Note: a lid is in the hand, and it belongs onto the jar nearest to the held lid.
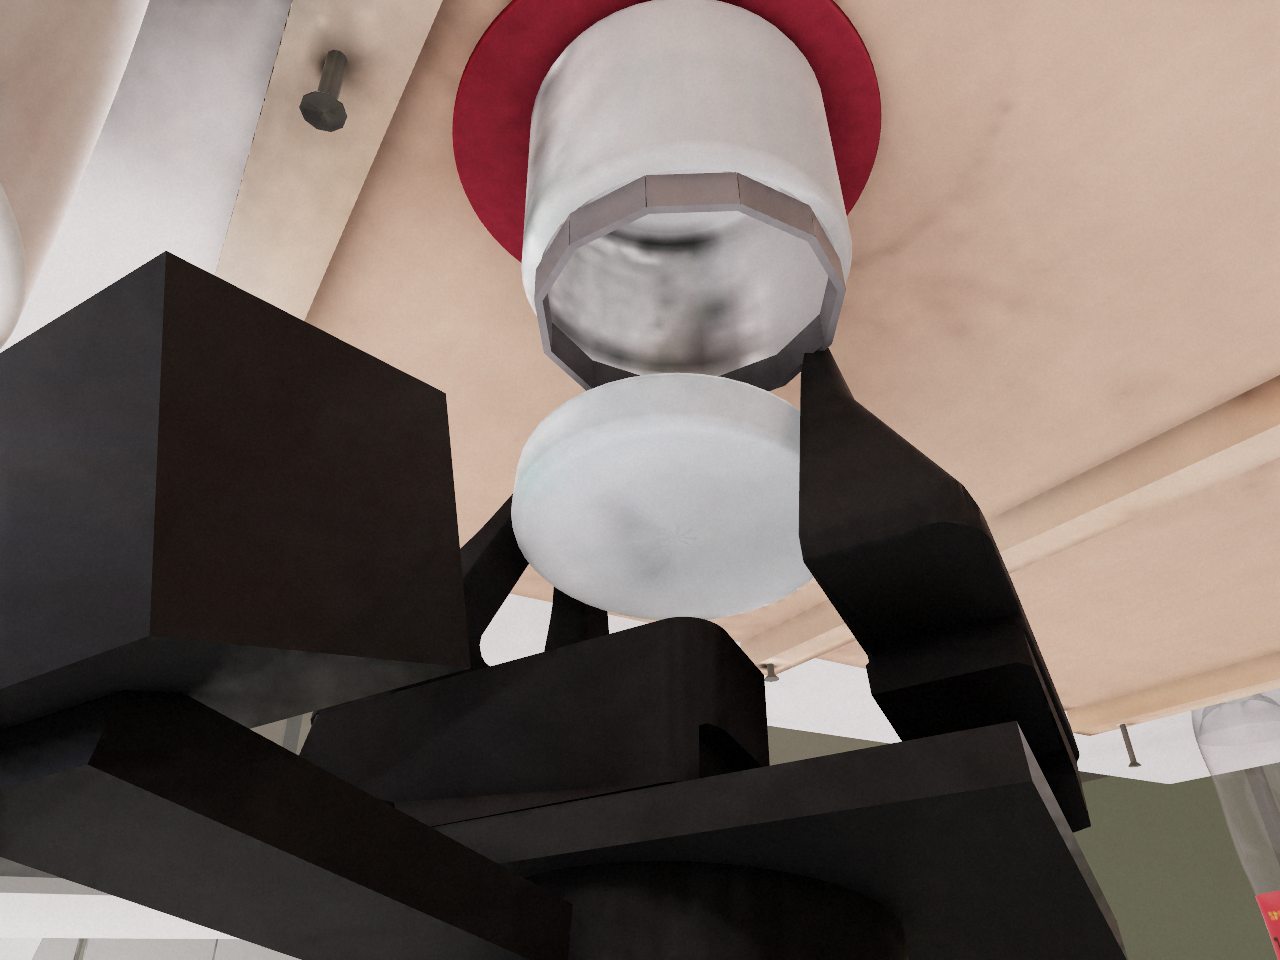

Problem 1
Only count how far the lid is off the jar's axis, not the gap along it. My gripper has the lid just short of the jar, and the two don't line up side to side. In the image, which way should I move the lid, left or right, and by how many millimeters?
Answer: Right, 4.1 mm
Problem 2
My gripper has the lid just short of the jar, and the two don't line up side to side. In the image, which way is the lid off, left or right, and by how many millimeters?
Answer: Left, 4.1 mm
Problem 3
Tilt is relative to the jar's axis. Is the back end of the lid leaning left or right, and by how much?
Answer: Left, 2°
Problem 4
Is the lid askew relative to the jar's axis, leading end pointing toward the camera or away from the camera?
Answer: away
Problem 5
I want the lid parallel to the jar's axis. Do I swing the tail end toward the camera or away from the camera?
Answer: away
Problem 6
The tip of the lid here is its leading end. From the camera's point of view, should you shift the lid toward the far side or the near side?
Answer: The near side
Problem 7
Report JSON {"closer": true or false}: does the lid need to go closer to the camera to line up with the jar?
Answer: {"closer": true}
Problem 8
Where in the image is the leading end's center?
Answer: (676, 491)
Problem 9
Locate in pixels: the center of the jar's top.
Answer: (688, 322)
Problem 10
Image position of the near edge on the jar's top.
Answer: (683, 200)
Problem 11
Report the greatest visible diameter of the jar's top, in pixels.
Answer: 311 px
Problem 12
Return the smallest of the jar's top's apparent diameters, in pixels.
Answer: 206 px
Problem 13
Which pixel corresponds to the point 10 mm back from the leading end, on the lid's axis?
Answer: (675, 533)
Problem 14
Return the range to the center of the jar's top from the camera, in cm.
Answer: 15.4 cm
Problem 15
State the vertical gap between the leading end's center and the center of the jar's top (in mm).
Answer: 19.2 mm
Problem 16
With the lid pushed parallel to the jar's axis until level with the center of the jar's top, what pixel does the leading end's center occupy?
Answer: (672, 409)
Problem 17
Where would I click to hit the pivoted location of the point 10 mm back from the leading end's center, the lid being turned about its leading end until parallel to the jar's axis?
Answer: (678, 538)
